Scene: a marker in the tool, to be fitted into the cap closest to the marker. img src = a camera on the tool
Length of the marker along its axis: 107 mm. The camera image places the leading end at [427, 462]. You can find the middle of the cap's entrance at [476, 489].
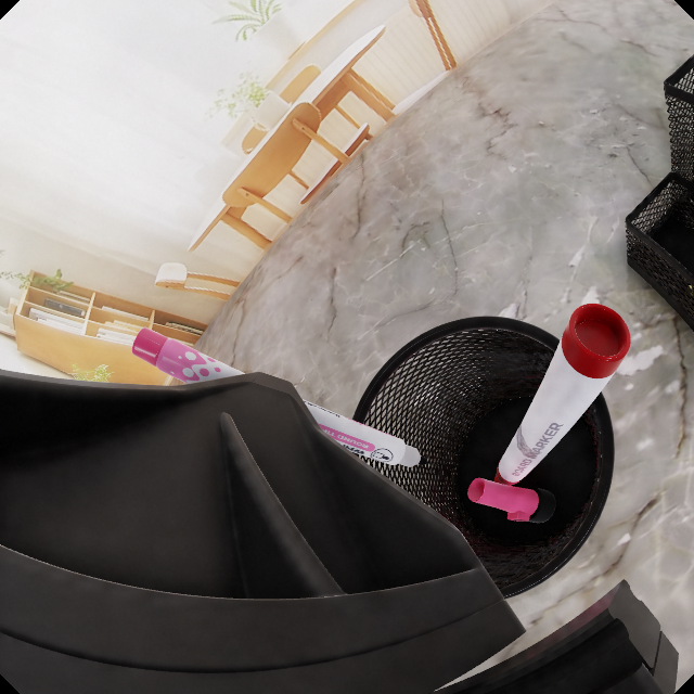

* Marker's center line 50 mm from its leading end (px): [308, 418]
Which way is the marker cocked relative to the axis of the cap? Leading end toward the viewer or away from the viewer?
Away
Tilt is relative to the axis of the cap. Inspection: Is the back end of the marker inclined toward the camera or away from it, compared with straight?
The back end is inclined 8.0° toward the camera.
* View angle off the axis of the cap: 48.8°
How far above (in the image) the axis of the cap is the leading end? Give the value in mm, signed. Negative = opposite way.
+4.5
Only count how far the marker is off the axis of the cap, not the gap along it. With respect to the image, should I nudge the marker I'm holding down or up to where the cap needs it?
down
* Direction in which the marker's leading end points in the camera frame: [0.85, 0.43, 0.32]
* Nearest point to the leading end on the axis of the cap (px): [423, 473]
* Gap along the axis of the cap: 28.0 mm
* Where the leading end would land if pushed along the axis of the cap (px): [480, 479]
